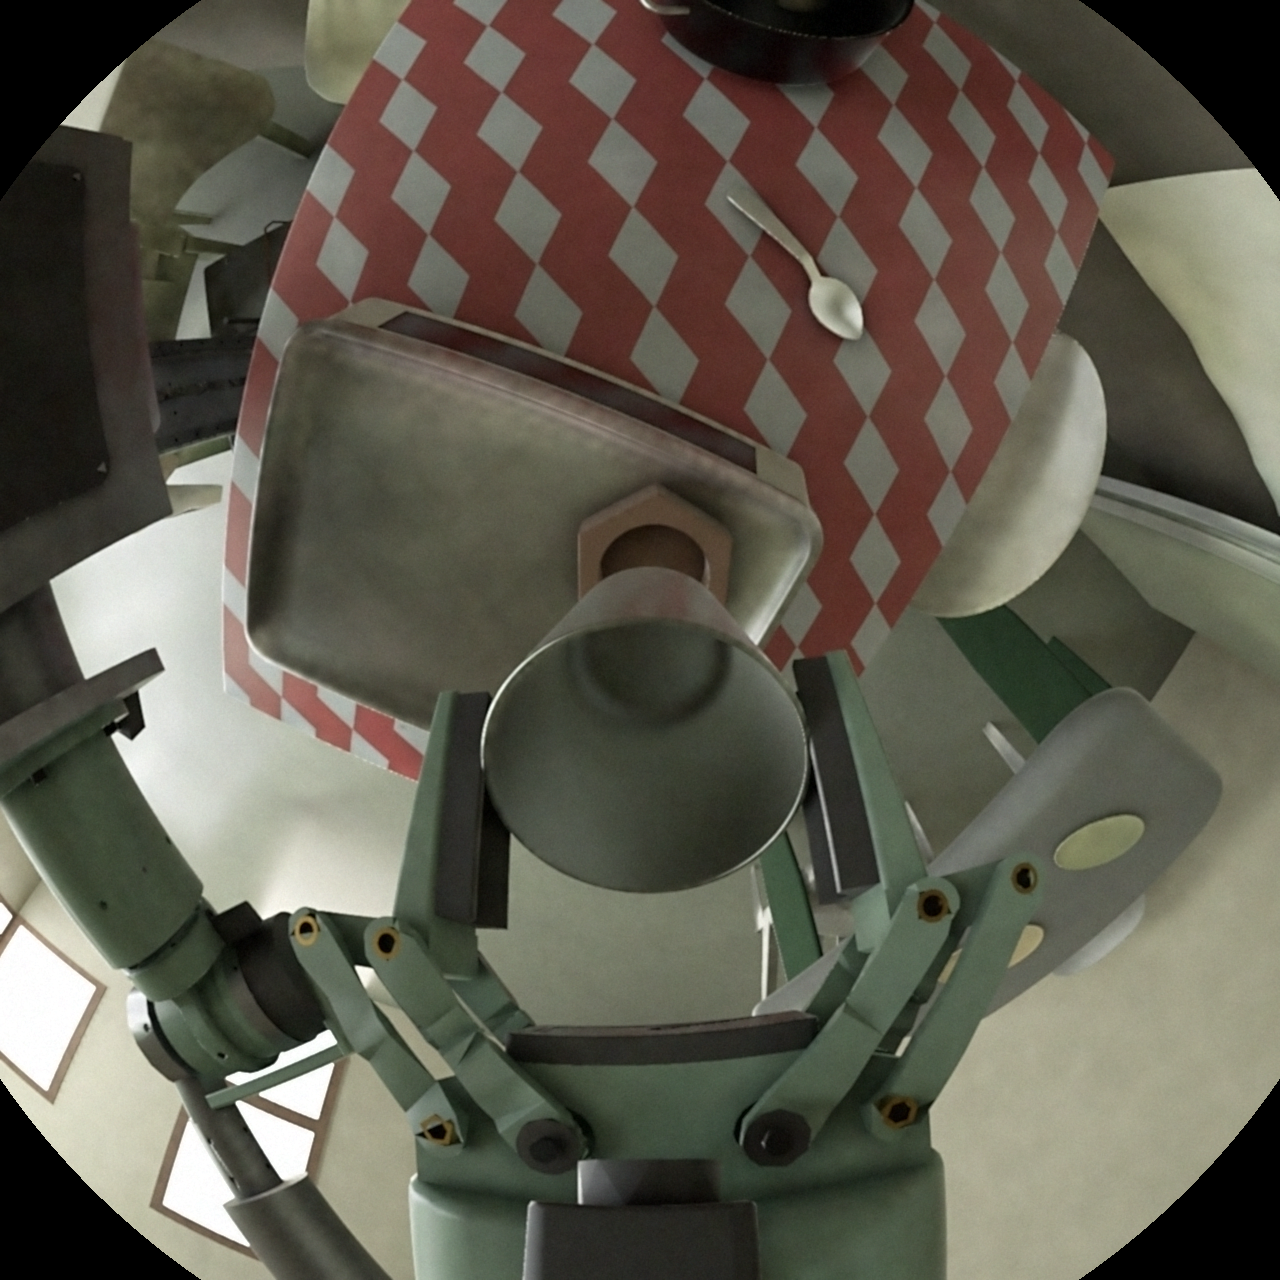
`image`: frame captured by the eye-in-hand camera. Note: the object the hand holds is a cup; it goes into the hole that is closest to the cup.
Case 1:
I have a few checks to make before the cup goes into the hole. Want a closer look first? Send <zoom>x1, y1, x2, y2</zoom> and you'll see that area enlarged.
<zoom>380, 410, 980, 1010</zoom>
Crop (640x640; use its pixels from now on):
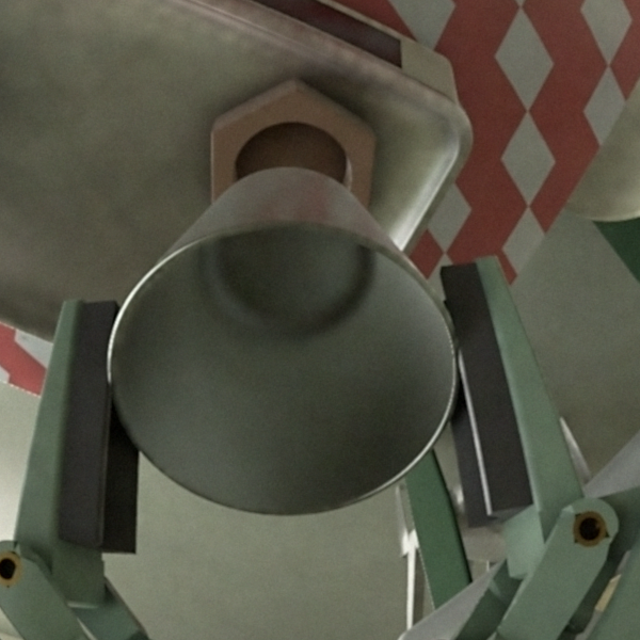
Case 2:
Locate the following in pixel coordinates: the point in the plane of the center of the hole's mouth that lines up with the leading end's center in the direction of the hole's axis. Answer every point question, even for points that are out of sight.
(283, 140)
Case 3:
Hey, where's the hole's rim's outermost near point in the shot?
(289, 121)
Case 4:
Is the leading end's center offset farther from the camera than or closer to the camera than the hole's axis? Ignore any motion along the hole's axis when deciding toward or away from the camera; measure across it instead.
closer
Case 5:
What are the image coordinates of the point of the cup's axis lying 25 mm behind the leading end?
(286, 286)
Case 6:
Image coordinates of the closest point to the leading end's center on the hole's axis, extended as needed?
(300, 307)
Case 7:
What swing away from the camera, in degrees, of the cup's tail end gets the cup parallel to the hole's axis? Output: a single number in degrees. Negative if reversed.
9
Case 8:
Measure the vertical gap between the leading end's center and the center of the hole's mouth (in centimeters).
11.23
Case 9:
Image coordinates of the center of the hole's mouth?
(292, 179)
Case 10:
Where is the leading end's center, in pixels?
(287, 253)
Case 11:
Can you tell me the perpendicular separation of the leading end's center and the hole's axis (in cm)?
2.07
